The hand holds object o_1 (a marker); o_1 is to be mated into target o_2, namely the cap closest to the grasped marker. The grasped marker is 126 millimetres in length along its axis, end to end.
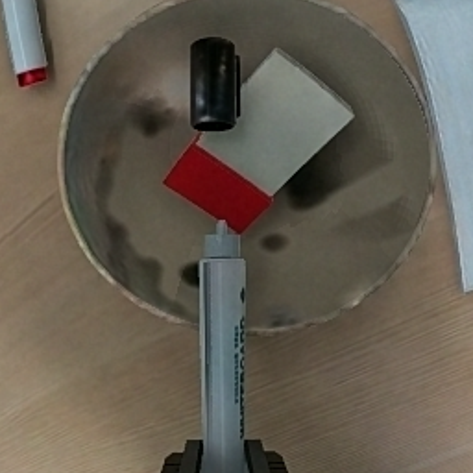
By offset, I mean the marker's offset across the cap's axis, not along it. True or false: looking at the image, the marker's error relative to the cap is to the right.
True
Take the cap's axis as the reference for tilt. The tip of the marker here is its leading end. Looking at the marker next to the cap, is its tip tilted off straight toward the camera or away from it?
Its tip is tilted off away from the camera.
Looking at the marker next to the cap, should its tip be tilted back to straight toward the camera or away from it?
Its tip should be tilted back toward the camera.
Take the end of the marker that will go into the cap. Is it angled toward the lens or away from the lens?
Away from the lens
